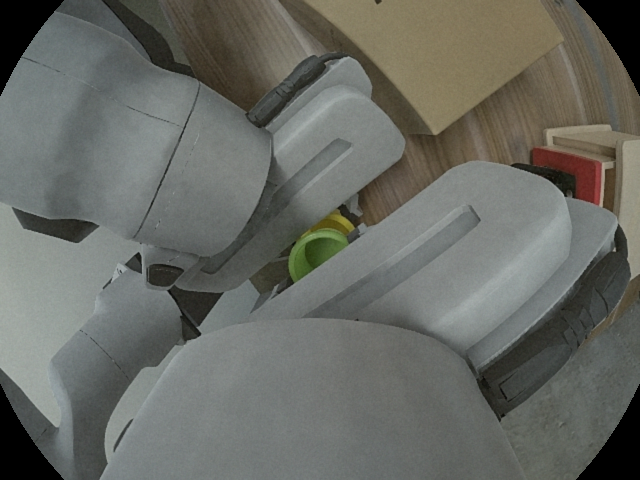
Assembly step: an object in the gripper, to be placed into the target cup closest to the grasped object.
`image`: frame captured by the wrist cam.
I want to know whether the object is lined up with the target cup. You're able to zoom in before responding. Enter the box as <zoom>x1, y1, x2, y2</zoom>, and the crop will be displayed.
<zoom>280, 200, 380, 300</zoom>
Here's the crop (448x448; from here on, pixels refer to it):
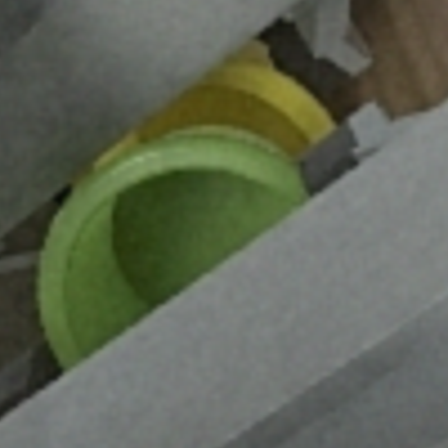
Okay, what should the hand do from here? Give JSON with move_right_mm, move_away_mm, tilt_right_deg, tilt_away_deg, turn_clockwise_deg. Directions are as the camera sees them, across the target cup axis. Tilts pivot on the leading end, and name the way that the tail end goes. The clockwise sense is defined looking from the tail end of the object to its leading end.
{"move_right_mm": -2.3, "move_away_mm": -2.1, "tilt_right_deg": -1, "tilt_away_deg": 11, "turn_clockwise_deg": 0}
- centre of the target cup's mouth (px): (208, 194)
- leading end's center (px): (212, 230)
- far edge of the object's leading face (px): (188, 326)
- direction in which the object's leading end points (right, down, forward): [0.08, -0.25, 0.97]
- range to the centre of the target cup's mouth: 20.7 cm
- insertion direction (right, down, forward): [0.14, -0.42, 0.90]
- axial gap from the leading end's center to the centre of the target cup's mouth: 9 mm
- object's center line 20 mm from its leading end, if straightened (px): (199, 284)
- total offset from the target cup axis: 3 mm
